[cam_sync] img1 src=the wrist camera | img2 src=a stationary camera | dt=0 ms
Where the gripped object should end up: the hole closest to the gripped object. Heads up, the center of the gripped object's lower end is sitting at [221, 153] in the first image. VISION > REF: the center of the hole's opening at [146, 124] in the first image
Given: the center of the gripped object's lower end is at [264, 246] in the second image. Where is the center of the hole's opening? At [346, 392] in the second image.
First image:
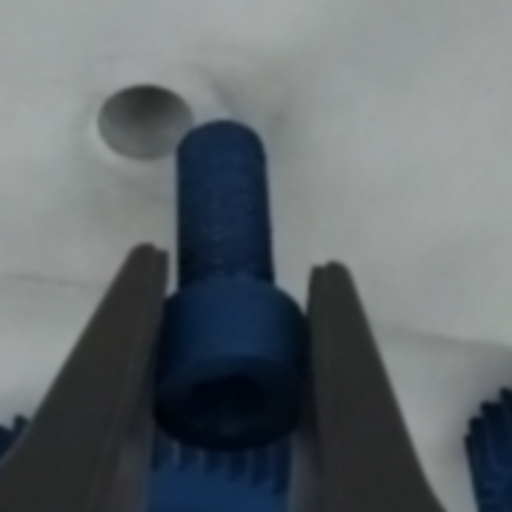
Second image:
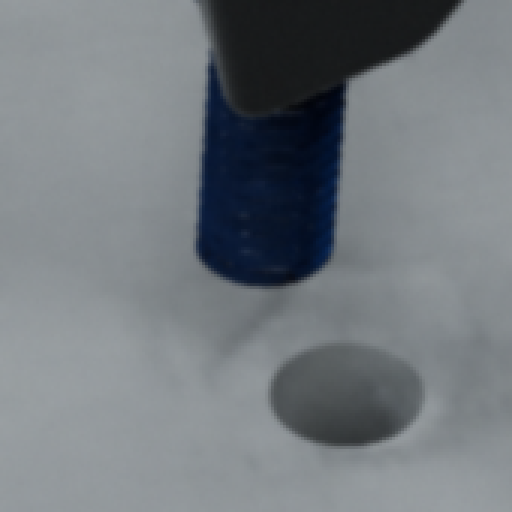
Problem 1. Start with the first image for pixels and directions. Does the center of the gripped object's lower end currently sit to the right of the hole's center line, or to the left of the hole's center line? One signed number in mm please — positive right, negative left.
+6.9
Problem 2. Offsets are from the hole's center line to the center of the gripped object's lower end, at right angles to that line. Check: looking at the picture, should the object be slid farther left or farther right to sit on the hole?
Farther left
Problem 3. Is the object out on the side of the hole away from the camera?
No
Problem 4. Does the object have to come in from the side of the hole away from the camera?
No
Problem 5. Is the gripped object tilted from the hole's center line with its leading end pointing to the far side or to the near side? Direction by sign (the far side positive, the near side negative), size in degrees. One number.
-4
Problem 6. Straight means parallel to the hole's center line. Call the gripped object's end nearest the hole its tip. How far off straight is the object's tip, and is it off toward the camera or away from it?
4°, toward the camera
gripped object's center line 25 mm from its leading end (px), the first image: [229, 372]
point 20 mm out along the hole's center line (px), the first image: [142, 271]
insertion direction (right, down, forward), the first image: [-0.06, -0.64, 0.77]
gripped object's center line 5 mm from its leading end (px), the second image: [269, 179]
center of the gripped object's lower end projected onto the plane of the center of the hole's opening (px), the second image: [265, 332]
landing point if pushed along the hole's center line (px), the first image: [219, 107]
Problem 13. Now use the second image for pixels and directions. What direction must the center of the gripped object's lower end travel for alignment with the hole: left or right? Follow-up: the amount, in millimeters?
right, 4.8 mm
